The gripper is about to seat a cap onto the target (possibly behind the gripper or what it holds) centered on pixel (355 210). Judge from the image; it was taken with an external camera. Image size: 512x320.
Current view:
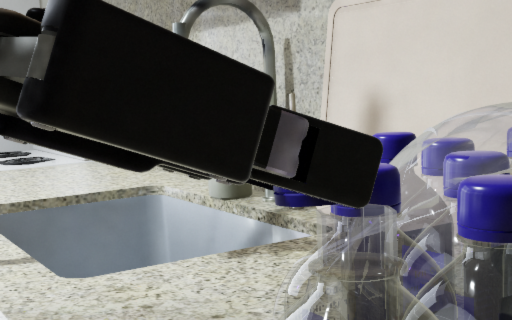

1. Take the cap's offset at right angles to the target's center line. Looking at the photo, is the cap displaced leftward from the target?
Yes

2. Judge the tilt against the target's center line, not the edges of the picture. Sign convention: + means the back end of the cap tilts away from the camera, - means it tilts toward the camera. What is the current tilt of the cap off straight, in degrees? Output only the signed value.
+3.3

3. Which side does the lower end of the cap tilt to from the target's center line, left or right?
Right

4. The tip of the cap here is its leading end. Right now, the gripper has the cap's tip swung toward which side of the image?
Right

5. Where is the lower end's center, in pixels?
[322, 199]

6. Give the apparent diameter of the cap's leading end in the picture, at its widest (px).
96 px

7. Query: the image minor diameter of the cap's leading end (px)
11 px

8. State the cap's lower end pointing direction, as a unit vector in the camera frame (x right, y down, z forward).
[0.09, 0.99, 0.05]

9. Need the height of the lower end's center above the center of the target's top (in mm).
3 mm

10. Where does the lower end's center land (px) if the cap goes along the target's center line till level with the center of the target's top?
[323, 210]
